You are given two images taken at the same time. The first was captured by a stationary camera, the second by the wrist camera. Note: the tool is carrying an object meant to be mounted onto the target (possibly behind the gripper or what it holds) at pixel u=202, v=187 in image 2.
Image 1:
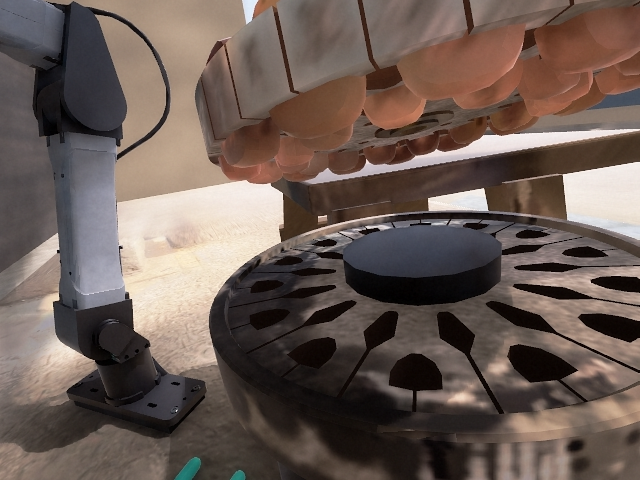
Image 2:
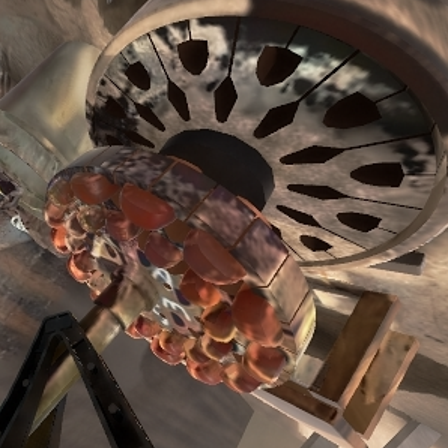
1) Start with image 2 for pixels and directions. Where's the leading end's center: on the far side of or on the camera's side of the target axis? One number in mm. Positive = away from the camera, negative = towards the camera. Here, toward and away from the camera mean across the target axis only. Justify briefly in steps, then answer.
Image 2: leading end at (163, 255), target at (202, 187)
Image 1: leading end at (416, 145), target at (417, 246)
Let g be the gap along the axis, d the offset away from image 2's camera, and s the offset to the right in image 2
s ≈ 2.4 mm
In image 2 it looks 38.5 mm out along the axis: 0.82 g + 0.57 d - 0.01 s = 38.5
In image 1 it looks 33.6 mm out along the axis: 0.94 g - 0.33 d - 0.02 s = 33.6
Solving: g = 39.5 mm, d = 10.7 mm
=> +10.7
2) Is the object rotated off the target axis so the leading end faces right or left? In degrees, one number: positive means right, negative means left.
+8
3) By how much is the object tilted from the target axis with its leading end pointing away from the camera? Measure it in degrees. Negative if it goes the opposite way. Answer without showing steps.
+10
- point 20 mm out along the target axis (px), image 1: (414, 196)
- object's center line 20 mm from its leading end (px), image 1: (405, 84)
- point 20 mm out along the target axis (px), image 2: (183, 216)
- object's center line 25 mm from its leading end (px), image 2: (134, 287)
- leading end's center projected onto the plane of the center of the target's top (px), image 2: (200, 199)
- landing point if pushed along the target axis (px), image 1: (422, 255)
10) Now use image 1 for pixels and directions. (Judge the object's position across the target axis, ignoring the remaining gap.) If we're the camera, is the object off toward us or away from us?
toward us
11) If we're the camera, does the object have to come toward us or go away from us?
away from us
